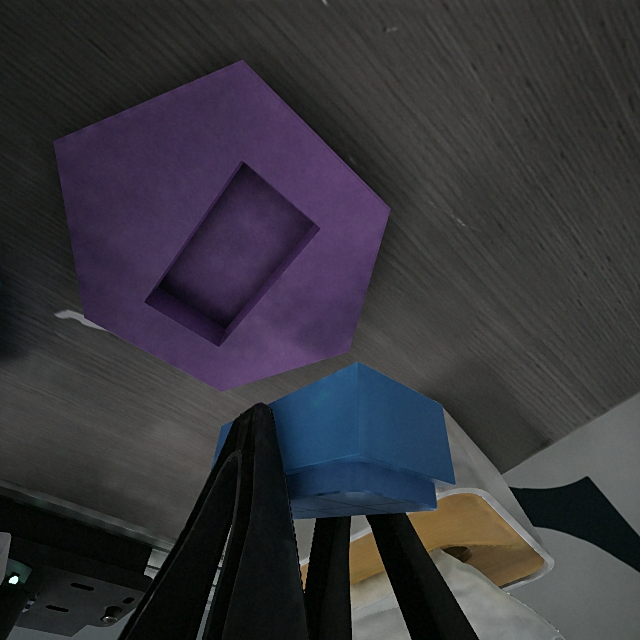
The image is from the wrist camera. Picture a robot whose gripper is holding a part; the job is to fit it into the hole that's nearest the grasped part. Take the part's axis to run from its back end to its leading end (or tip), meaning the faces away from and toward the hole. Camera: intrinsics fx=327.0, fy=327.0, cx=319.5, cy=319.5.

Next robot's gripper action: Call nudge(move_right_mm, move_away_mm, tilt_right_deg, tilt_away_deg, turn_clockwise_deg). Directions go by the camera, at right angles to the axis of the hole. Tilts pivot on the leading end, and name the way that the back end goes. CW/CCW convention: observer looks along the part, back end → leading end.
nudge(-35.7, -23.9, 2, -24, 1)
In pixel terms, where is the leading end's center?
[318, 416]
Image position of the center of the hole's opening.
[228, 266]
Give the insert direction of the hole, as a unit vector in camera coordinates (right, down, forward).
[-0.06, -0.50, 0.87]
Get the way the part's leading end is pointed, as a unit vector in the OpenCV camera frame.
[0.06, -0.80, 0.60]
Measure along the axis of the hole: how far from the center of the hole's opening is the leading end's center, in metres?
0.0471 m
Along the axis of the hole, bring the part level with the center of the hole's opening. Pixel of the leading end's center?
[311, 332]
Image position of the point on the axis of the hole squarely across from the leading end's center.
[194, 334]
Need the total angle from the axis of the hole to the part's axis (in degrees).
24
